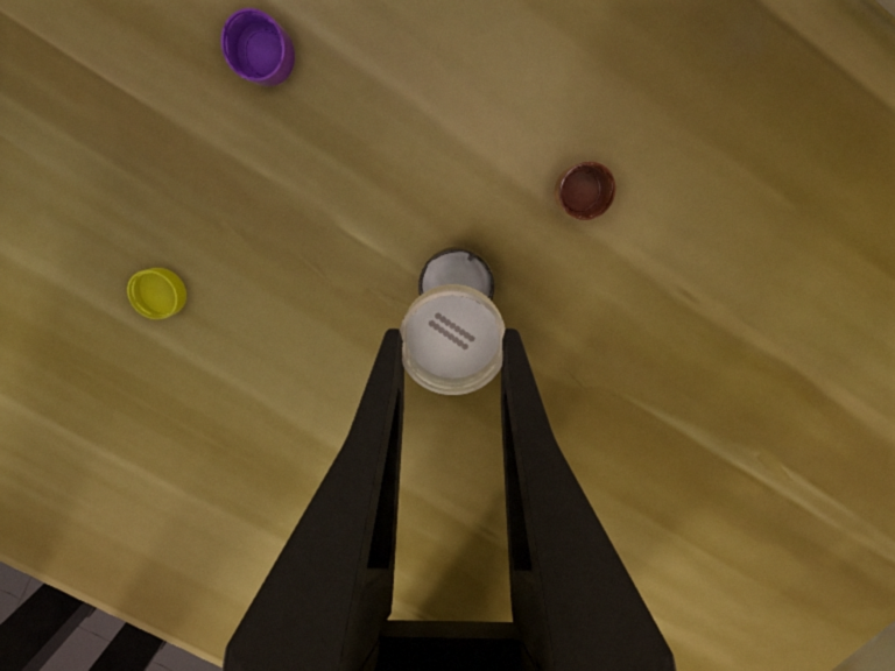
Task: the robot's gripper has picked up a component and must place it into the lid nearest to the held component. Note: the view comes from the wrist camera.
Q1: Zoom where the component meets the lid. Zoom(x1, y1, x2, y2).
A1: zoom(320, 140, 630, 450)
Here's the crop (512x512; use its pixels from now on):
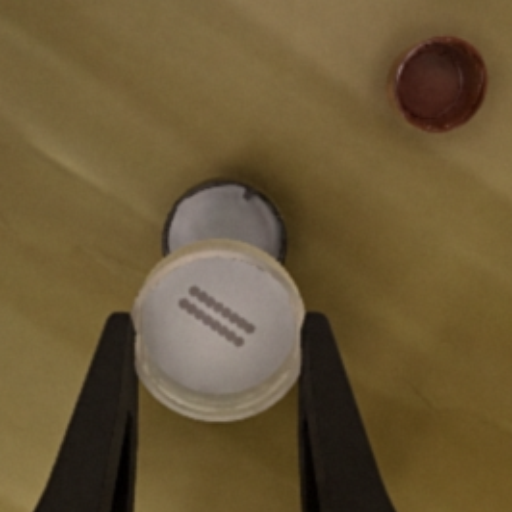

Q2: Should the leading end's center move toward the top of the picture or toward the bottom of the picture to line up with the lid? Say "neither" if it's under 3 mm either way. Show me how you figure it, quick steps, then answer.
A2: Leading end at (219, 319), lid at (224, 244)
Gap along the axis ≈ 131.0 mm
Pushed straight in, it lands at (228, 205)
Its miss has a component of 38.8 px toward the top of the picture
Scale that way ≈ 2.91 px/mm
Offset = 38.8 / 2.91 = 13.3 mm
Final answer: down

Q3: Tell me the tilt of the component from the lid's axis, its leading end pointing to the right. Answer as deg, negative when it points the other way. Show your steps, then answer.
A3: Leading end at (219, 319)
10 mm back along its center line: (217, 337)
If it were straight, that would be at (217, 337)
The difference has a component of 0.4 px to the right
At about 5.96 px/mm, that's 0.4 / 5.96 = 0.1 mm
Its tail end leans asin(0.1 / 10) = 1° that way, so its leading end points to the left
Final answer: -1

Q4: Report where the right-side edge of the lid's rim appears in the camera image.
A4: (284, 244)

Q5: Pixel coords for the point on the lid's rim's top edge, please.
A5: (224, 183)

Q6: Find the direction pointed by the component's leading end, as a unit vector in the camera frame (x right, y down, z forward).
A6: [0.03, -0.30, 0.95]
